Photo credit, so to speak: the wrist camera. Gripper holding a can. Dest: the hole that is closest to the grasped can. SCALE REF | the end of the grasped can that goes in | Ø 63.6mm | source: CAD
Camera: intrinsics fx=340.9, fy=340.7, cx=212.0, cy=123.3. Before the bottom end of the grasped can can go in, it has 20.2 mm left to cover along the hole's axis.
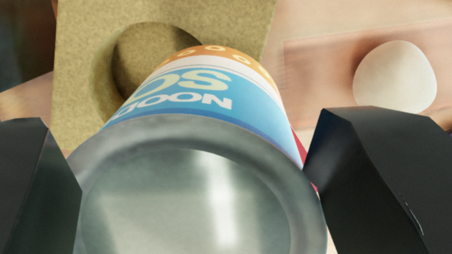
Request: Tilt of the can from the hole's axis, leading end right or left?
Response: right
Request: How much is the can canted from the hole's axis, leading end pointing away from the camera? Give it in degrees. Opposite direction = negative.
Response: -2
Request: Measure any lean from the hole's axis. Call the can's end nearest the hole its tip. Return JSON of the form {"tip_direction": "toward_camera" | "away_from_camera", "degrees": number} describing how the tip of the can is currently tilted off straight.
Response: {"tip_direction": "toward_camera", "degrees": 2}
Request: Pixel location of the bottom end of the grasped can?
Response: (210, 116)
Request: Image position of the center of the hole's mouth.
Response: (154, 89)
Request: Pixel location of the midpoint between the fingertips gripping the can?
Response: (199, 131)
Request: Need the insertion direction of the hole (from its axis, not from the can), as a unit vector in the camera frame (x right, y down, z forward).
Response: [0.01, -0.38, 0.93]
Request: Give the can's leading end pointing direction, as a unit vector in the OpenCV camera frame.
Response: [0.08, -0.40, 0.91]
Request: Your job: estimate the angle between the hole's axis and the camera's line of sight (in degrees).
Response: 19
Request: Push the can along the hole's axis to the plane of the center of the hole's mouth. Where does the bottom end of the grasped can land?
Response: (211, 101)
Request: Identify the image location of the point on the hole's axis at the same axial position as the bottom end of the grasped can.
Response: (147, 102)
